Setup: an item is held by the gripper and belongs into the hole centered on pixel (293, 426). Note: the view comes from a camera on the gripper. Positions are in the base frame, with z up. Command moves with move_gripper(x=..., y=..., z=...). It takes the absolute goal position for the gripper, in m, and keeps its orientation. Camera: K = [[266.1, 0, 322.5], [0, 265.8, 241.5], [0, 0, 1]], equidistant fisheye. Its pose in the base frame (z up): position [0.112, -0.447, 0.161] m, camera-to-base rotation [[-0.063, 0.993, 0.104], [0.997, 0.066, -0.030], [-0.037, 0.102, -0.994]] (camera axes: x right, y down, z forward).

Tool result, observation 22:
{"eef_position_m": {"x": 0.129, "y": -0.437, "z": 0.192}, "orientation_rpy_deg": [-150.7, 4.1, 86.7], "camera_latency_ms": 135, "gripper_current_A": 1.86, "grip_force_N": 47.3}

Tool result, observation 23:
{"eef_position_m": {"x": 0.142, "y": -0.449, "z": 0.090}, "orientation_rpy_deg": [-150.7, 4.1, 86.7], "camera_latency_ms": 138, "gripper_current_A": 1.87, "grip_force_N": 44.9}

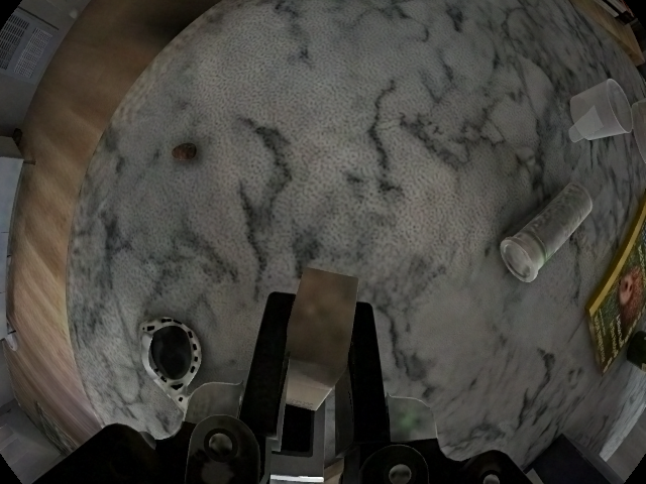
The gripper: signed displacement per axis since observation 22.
{"x": 0.013, "y": -0.012, "z": -0.102}
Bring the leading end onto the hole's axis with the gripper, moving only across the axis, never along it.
move_gripper(x=0.151, y=-0.454, z=0.106)
